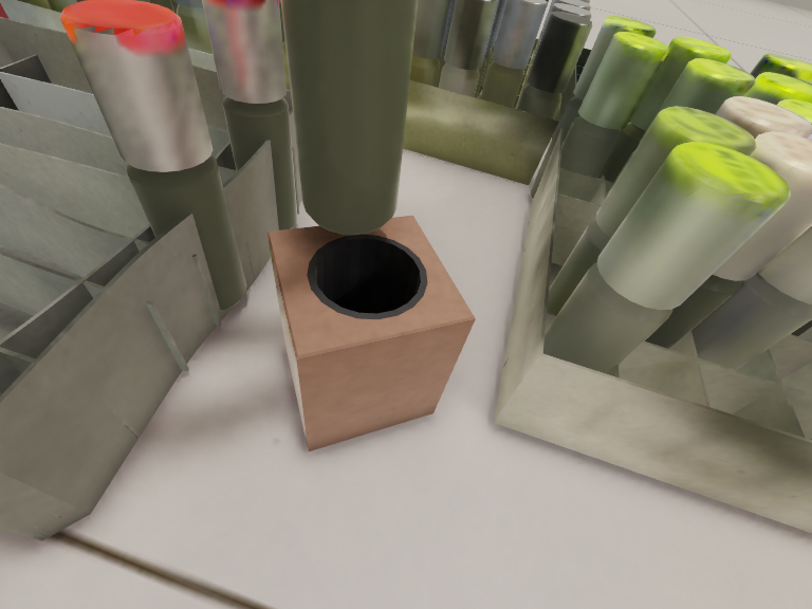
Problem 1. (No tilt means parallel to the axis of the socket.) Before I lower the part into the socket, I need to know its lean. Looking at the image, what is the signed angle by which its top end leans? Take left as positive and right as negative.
2°
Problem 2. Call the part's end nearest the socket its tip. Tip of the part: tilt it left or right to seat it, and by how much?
Left by 2°
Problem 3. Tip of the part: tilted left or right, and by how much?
Right by 2°
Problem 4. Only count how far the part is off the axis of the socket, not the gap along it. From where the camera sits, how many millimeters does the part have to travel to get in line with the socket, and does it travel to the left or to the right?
4.9 mm, to the right
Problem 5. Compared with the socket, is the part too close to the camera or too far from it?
Too far
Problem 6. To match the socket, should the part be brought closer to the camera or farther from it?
Closer
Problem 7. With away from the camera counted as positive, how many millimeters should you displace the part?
-9.7 mm
